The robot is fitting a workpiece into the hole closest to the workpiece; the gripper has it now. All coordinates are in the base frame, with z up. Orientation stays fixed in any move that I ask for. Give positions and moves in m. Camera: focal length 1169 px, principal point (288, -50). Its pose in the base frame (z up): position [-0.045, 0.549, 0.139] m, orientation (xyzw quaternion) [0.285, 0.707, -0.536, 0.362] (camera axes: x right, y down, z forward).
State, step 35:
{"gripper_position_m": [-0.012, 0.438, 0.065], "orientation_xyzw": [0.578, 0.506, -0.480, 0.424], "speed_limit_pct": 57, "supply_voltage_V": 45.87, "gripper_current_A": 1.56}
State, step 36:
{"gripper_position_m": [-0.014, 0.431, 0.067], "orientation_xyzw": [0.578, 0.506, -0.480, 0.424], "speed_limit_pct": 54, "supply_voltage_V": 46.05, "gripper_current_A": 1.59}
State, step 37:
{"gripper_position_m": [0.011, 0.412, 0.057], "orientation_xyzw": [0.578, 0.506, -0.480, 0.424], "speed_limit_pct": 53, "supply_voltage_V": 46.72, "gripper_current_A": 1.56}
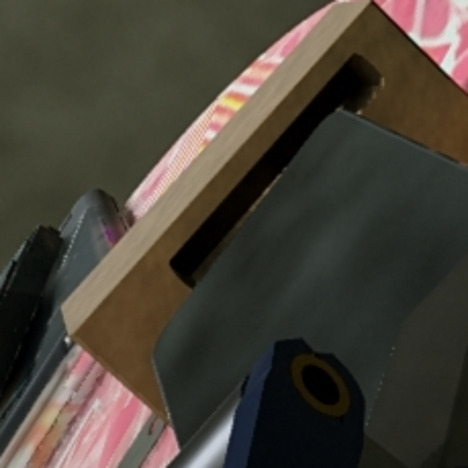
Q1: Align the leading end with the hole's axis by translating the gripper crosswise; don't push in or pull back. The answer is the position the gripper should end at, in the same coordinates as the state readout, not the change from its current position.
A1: [-0.005, 0.405, 0.050]
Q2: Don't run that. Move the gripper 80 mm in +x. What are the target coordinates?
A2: [0.091, 0.412, 0.057]
